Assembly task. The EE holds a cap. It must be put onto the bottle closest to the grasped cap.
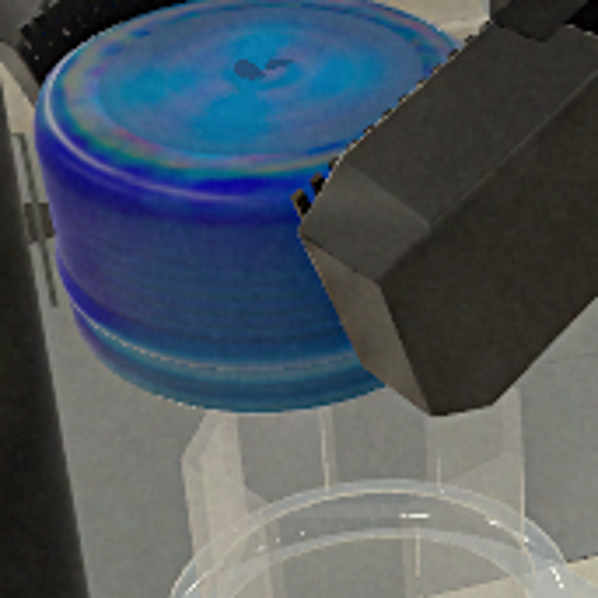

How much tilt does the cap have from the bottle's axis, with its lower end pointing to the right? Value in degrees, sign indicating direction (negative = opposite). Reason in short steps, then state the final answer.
Lower end at (282, 271)
10 mm back along its center line: (271, 161)
If it were straight, that would be at (270, 145)
The difference has a component of 1.1 px to the right
At about 13.78 px/mm, that's 1.1 / 13.78 = 0.1 mm
Its tail end leans asin(0.1 / 10) = 1° that way, so its lower end points to the left
So: -1
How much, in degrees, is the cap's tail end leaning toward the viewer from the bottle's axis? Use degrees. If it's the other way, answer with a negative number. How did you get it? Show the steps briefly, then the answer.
If it were straight, the cap would be seen about 70° from end-on
It's seen about 52° from end-on
Its tail end leans 70 - 52 = 18° toward the viewer, so its lower end points away from the viewer
So: 18
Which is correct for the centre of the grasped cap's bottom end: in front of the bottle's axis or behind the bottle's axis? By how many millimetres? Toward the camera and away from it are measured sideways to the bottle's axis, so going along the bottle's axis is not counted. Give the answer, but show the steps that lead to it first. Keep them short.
Lower end at (282, 271), bottle at (358, 422)
Gap along the axis ≈ 10.3 mm
Pushed straight on, it lands at (293, 390)
Its miss has a component of 38.9 px away from the viewer
Scale that way ≈ 6.03 px/mm
Offset = 38.9 / 6.03 = 6.5 mm
So: Behind, 6.5 mm
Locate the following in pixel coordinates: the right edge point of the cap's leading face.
(481, 255)
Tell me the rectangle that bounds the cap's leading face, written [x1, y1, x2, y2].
[73, 164, 484, 417]
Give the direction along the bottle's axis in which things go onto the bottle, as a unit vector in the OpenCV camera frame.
[0.05, 0.95, 0.32]
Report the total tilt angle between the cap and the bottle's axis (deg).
17°
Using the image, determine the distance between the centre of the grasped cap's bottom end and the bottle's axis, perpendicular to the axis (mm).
8.0 mm
